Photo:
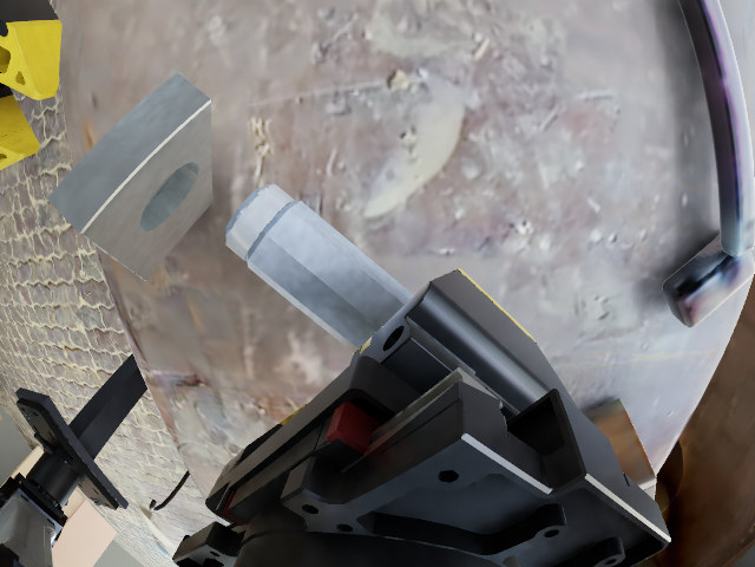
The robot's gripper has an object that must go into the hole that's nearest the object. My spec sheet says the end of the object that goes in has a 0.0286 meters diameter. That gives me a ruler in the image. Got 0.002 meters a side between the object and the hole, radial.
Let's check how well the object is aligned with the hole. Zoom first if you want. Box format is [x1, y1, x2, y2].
[50, 50, 410, 410]
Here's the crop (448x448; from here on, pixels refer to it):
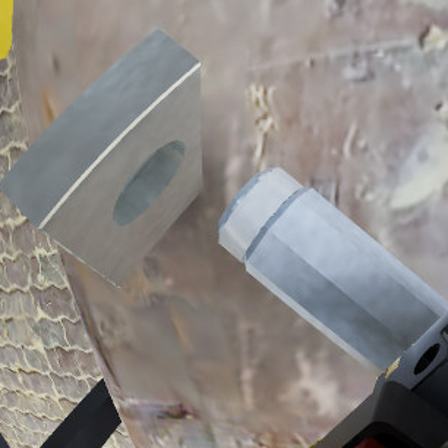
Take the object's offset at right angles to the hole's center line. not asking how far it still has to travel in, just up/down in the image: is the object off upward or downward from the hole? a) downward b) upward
b
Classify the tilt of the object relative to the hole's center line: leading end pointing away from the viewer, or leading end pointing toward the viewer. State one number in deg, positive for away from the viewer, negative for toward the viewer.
4
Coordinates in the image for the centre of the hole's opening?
[149, 183]
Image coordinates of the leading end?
[243, 199]
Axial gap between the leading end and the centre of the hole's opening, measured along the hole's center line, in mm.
27 mm
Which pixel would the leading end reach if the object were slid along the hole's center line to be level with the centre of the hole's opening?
[179, 145]
